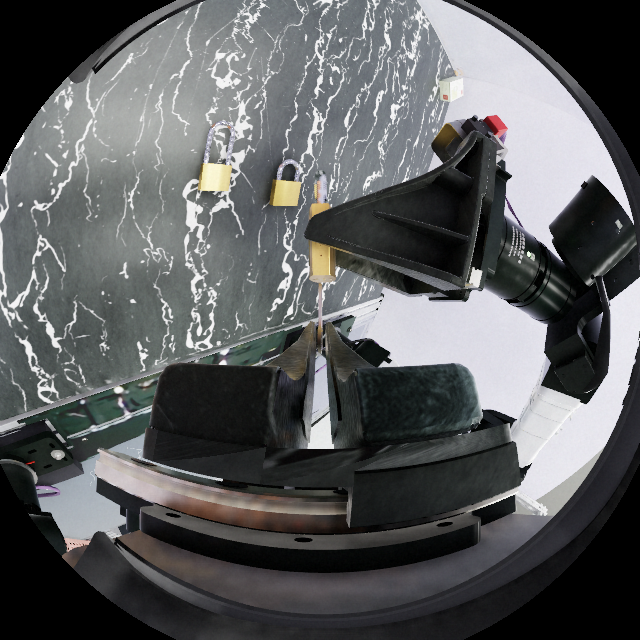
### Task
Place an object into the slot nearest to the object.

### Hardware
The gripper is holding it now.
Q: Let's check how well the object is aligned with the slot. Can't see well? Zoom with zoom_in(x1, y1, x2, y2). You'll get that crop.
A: zoom_in(270, 250, 370, 350)
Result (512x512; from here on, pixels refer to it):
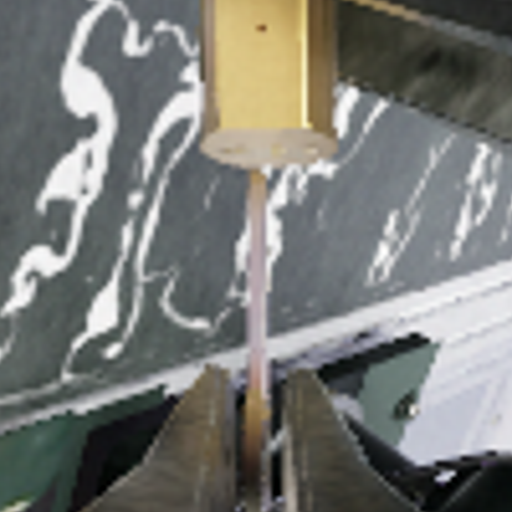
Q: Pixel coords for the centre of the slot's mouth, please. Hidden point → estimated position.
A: (270, 153)
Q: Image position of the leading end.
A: (257, 171)
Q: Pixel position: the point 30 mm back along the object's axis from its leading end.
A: (257, 428)
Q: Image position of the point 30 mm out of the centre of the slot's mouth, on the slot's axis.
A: (274, 409)
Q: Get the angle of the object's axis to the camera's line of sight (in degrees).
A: 83°
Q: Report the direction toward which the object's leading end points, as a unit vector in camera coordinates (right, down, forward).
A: [0.00, -1.00, -0.02]
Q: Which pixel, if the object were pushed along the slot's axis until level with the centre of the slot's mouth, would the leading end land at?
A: (257, 153)
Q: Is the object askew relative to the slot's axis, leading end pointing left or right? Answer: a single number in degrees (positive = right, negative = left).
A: 1
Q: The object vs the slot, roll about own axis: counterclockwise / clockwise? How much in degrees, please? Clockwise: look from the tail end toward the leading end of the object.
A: Hard to tell from this view: probably between 38° clockwise and 15° counterclockwise. A closer look or another angle would help.
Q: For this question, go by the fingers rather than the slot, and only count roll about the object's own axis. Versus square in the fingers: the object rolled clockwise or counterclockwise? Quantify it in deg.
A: Unclear from this view: probably between 29° clockwise and 24° counterclockwise. A closer look or another angle would help.
